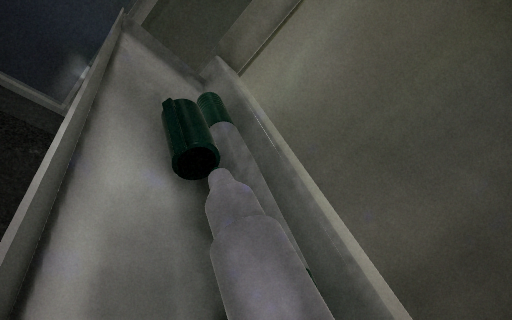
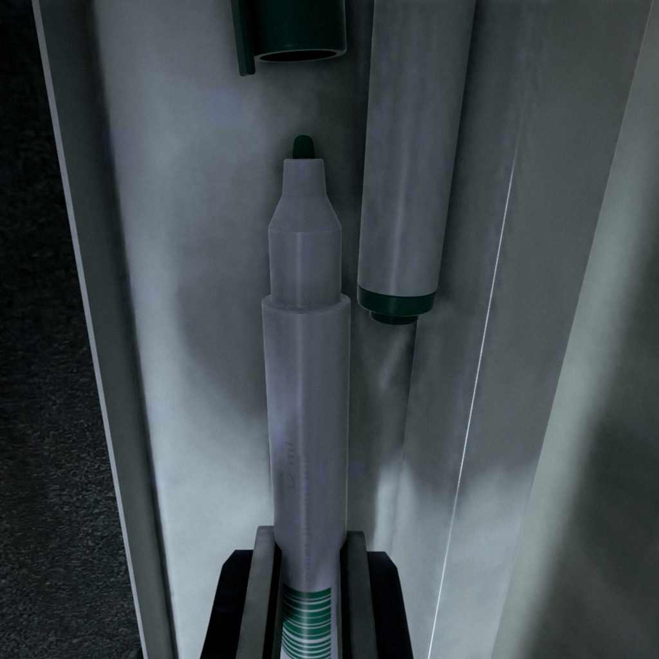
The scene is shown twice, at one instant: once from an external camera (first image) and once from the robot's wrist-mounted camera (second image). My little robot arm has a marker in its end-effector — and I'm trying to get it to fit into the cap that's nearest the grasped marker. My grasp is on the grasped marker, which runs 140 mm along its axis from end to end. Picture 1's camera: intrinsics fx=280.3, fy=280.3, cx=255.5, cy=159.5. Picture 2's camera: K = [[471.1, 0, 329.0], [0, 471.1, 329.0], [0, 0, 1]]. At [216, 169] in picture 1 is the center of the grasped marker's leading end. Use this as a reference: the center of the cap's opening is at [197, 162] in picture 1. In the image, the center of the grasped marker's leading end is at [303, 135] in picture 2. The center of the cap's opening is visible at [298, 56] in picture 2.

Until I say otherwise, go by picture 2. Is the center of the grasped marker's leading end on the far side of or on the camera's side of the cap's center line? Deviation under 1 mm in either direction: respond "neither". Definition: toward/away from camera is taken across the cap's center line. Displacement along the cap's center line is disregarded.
Camera's side

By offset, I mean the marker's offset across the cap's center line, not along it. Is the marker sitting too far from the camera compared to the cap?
No

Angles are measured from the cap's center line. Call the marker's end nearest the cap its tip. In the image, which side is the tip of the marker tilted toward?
Right

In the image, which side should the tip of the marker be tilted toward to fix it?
Left

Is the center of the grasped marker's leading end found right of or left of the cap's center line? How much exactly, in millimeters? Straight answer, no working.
0 mm

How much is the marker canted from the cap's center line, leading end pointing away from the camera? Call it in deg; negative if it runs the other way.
5

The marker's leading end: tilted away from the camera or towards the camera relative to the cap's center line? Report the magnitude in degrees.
Away, 5°
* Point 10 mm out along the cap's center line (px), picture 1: [203, 181]
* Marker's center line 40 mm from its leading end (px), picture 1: [262, 280]
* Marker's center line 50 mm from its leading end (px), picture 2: [307, 391]
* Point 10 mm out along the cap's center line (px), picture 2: [302, 116]
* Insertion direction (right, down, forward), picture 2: [-0.06, -0.91, -0.40]
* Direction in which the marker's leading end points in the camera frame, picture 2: [0.00, -0.95, -0.32]
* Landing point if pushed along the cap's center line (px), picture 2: [296, 50]
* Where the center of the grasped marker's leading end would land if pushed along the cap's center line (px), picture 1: [206, 145]
